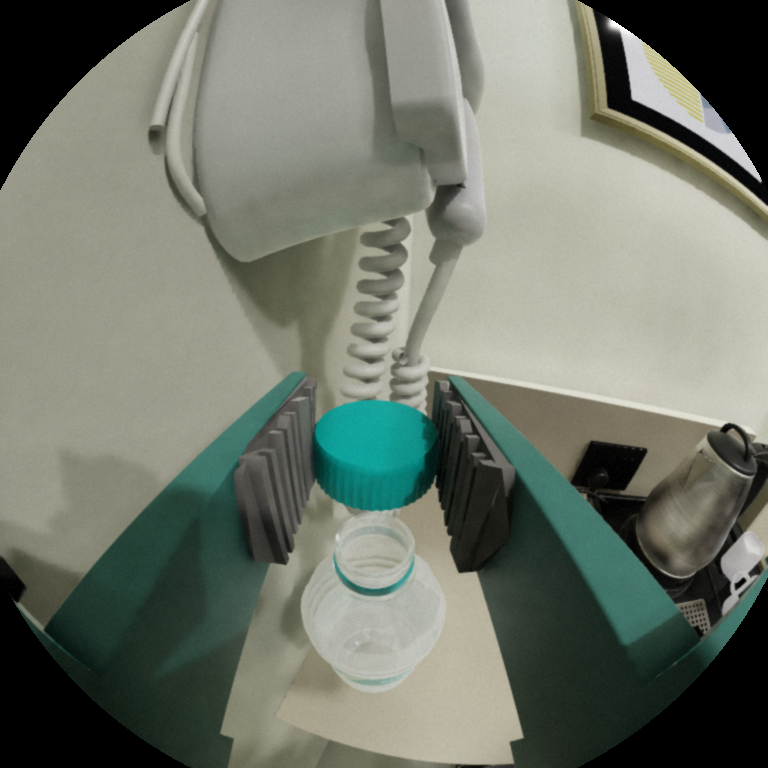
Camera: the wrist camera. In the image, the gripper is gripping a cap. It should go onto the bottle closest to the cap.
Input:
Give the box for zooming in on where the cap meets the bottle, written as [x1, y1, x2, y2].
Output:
[270, 400, 480, 610]
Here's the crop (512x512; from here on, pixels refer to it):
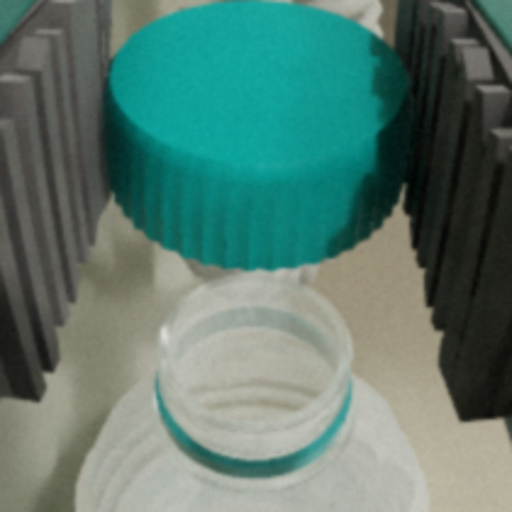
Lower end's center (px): (256, 161)
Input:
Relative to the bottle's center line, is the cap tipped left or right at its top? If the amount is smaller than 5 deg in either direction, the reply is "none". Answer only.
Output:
none
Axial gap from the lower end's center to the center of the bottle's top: 36 mm
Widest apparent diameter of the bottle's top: 199 px
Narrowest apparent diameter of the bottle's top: 158 px
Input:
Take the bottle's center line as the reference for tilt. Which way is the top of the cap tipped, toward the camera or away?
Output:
away
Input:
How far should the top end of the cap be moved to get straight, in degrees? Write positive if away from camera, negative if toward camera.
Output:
-3°
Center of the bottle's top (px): (254, 344)
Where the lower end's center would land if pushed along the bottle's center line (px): (253, 341)
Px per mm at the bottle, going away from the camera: 5.7
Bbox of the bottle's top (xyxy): [154, 269, 353, 430]
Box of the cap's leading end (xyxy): [107, 79, 403, 271]
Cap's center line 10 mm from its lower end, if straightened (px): (257, 87)
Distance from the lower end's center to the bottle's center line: 1 mm
